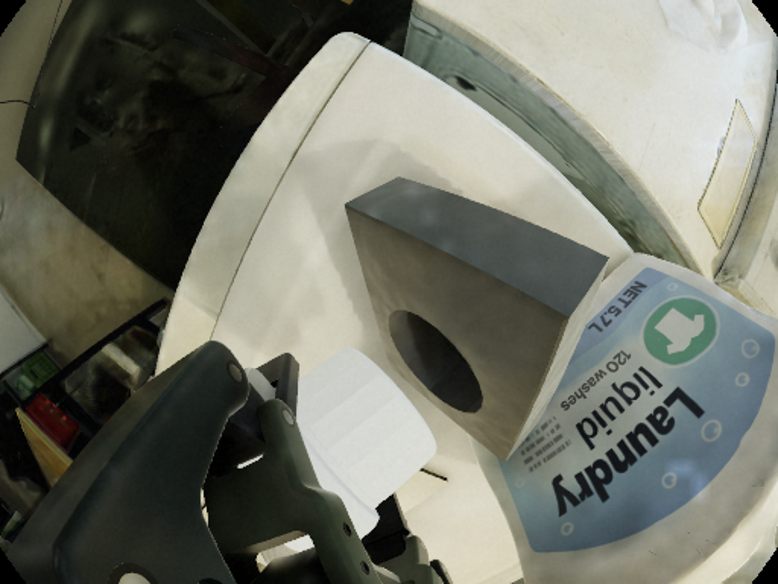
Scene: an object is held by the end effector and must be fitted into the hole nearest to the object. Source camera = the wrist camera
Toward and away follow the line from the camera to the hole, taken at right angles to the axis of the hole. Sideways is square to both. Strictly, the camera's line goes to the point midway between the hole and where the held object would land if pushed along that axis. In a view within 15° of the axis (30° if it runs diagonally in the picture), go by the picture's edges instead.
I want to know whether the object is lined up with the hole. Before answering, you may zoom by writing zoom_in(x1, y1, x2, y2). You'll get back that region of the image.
zoom_in(270, 210, 550, 490)
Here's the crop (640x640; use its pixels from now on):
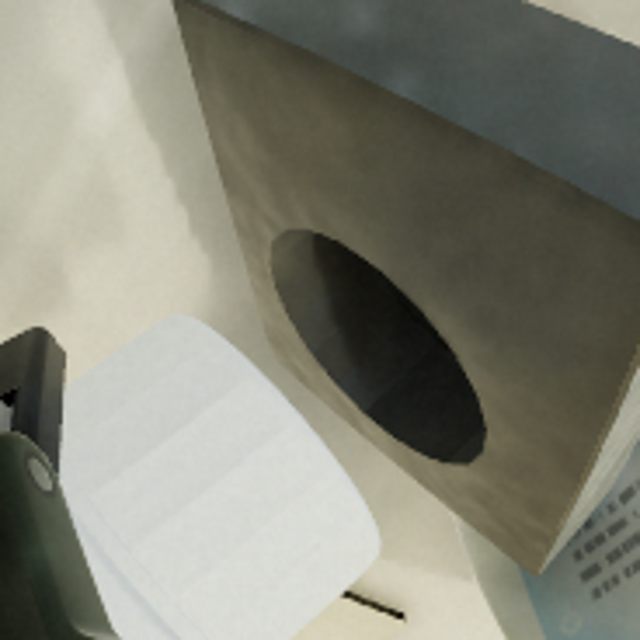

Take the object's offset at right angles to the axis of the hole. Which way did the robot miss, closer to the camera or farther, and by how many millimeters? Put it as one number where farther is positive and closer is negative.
-4.8 mm

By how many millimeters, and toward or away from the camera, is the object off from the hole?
4.8 mm toward the camera.

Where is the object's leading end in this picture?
(274, 436)

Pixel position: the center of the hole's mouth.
(369, 353)

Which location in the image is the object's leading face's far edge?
(255, 451)

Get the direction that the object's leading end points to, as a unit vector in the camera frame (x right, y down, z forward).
[0.75, -0.53, 0.38]

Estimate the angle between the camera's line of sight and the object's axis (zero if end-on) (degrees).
79°

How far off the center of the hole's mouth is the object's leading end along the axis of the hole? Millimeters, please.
26.3 mm

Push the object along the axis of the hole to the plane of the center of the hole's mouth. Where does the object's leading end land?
(376, 348)

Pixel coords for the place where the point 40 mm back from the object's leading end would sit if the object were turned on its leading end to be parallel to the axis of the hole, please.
(99, 572)

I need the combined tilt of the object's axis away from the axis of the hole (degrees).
1°
